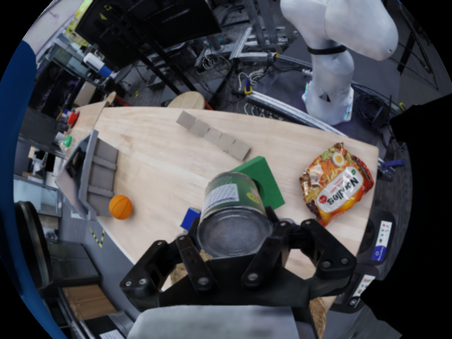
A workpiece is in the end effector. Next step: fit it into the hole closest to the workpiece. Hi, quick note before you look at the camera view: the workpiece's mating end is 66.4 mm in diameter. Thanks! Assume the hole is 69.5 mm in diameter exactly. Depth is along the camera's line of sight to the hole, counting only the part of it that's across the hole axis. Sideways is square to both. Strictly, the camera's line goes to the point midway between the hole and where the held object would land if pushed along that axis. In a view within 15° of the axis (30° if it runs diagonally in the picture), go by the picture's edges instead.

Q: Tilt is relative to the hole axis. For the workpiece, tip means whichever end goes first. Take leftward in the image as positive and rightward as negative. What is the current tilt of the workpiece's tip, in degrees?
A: -7°
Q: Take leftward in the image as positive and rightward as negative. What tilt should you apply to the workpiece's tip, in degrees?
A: 7°
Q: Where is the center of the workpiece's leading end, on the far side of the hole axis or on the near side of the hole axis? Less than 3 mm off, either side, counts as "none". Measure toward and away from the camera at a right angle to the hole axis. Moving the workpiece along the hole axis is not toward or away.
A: near side
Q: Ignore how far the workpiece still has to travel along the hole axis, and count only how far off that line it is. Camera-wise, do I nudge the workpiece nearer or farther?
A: farther
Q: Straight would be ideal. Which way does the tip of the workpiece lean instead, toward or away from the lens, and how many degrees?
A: Toward the lens, 10°
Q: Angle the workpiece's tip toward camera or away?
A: away
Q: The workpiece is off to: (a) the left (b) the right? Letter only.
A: a
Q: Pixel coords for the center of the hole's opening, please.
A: (246, 196)
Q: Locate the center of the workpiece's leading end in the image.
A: (231, 195)
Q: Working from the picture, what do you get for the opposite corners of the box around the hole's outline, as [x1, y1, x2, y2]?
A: [226, 177, 264, 214]
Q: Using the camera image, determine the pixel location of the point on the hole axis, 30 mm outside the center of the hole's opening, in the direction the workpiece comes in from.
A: (249, 202)
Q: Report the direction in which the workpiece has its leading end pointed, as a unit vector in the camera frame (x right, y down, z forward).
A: [-0.01, -0.35, 0.94]
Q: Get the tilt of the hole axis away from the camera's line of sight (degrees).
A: 21 deg
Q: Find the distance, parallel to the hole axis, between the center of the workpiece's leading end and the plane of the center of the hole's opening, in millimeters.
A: Unclear at this size: roughly 61 to 92 mm. A closer look would help.
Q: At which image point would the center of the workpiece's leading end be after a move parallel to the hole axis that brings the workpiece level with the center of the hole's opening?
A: (227, 181)
